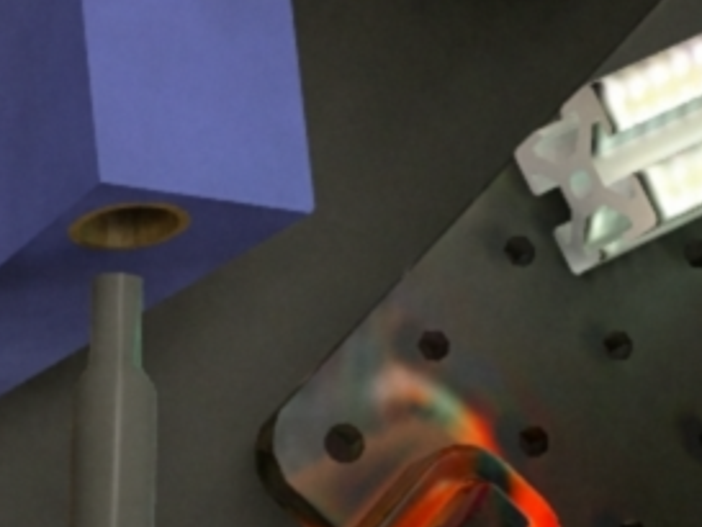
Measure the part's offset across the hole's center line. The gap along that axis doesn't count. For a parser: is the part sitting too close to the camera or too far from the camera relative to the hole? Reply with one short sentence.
It is too far from the camera.
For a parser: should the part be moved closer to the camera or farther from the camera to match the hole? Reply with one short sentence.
It should be moved closer to the camera.
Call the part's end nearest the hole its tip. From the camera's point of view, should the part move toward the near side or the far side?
Toward the near side.
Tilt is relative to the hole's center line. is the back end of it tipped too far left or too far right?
left
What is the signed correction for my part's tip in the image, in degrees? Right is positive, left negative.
-7°
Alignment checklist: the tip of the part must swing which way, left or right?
left
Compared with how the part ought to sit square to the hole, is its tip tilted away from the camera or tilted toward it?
Toward it
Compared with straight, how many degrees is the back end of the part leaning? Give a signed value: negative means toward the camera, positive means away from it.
+4°
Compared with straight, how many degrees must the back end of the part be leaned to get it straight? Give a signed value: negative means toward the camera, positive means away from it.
-4°
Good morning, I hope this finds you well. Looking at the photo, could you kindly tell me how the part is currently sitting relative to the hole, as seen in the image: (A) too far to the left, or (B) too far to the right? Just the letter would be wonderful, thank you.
A
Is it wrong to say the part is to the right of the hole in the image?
Yes
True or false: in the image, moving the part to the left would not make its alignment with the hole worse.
False
